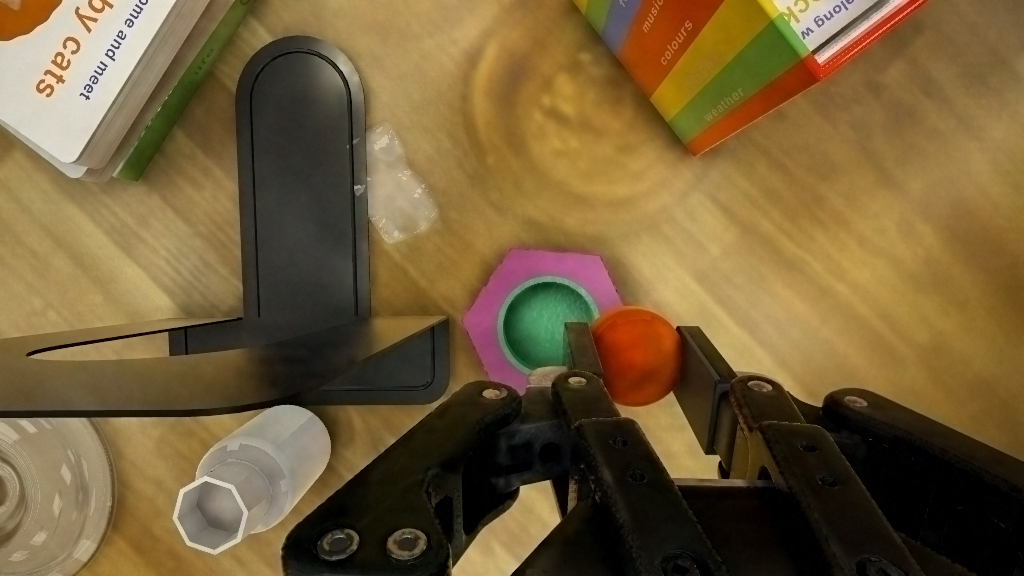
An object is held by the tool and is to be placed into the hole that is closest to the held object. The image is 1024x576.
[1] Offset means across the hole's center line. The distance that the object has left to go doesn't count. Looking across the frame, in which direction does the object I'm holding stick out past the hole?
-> To the right.
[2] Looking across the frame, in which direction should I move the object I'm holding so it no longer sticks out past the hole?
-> To the left.
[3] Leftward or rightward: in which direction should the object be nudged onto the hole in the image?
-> Leftward
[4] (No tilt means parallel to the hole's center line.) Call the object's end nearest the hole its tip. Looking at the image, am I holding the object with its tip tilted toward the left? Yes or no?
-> Yes
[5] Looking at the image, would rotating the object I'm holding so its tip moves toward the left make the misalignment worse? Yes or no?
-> Yes
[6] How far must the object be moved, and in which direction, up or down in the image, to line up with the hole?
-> 3.1 mm up
